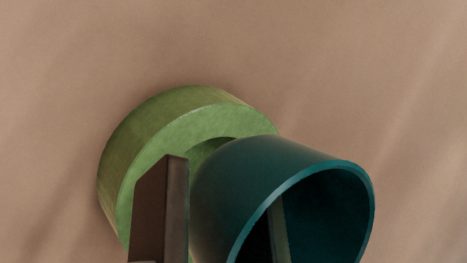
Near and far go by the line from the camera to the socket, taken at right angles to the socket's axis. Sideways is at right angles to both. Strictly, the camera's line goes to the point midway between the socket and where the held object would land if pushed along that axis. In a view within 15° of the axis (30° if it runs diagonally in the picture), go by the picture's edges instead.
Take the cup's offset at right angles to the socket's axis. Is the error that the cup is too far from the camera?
No
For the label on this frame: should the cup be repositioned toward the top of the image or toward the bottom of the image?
Bottom
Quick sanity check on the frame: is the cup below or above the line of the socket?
Above
